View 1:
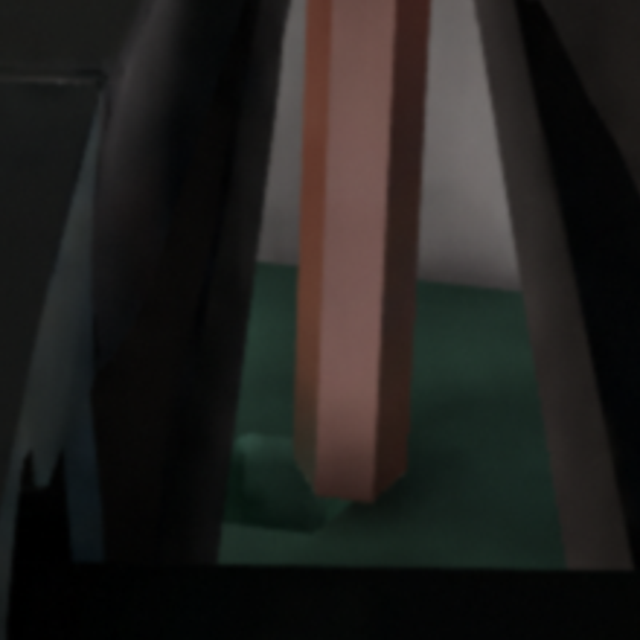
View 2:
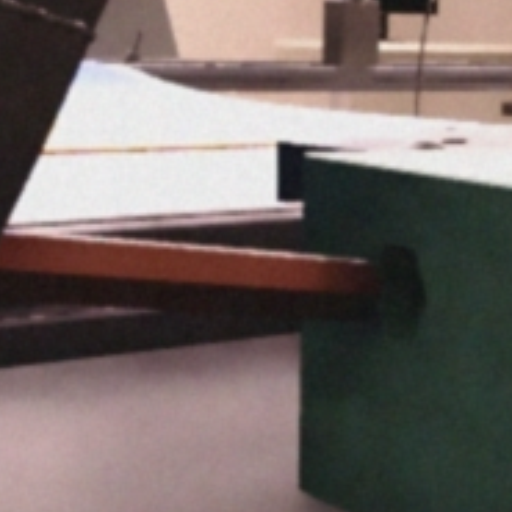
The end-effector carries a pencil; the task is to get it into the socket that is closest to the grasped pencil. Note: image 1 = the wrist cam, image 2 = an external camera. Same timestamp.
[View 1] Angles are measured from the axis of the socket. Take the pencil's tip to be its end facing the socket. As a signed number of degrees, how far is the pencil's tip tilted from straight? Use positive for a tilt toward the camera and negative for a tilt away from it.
-7°
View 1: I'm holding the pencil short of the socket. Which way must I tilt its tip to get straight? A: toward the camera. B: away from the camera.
A
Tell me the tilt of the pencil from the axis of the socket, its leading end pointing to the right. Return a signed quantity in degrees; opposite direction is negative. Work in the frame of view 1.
0
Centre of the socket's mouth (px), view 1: x=278, y=482
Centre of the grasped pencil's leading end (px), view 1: x=349, y=468
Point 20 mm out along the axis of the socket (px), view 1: x=291, y=195
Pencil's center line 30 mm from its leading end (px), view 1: x=369, y=62
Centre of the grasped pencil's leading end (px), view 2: x=364, y=290
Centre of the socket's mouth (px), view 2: x=398, y=292
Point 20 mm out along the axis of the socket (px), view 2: x=218, y=307
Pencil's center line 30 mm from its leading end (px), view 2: x=86, y=270
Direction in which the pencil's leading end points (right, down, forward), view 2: [0.79, 0.09, 0.60]
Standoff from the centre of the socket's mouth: 1.4 mm
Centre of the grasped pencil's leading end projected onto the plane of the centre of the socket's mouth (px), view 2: x=376, y=289
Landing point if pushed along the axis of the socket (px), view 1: x=348, y=488
